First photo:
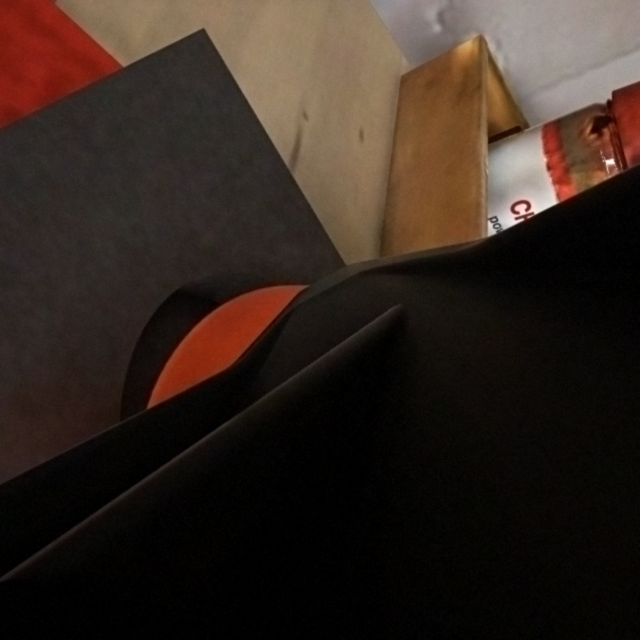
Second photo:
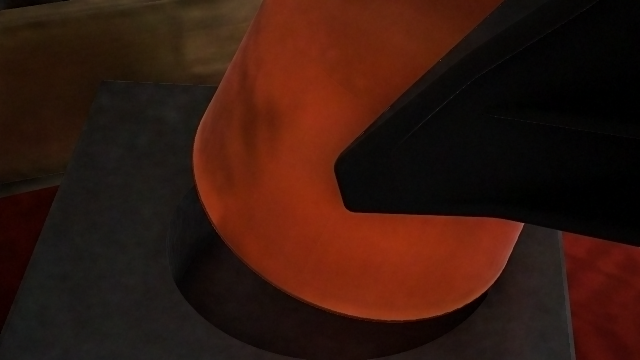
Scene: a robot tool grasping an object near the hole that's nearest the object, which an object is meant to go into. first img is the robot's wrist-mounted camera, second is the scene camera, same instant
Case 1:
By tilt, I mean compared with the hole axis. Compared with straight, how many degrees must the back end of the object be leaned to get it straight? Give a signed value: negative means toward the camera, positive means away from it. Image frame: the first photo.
+17°
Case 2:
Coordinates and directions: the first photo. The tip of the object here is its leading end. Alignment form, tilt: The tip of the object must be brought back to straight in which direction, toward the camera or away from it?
The tip must be brought back 17° toward the camera.
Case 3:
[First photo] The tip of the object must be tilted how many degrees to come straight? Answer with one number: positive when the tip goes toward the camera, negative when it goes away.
+17°
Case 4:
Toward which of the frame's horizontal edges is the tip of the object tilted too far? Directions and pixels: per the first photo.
Toward the top edge
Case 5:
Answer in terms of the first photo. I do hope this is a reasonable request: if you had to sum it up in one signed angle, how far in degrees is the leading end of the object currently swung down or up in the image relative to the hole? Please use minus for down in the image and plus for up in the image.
+5°
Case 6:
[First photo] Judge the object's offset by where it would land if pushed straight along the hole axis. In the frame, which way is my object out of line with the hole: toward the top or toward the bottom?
bottom
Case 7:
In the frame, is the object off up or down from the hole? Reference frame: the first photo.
down
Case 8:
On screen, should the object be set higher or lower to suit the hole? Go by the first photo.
higher
